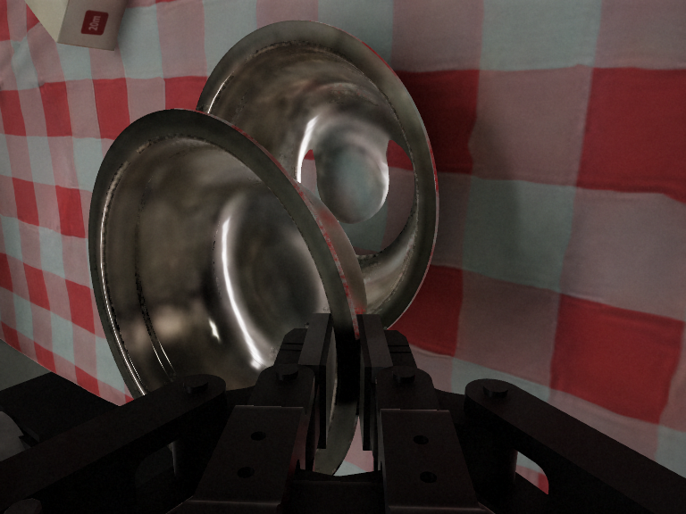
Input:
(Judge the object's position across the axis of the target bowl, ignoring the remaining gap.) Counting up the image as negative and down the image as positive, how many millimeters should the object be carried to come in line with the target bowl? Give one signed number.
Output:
-34 mm
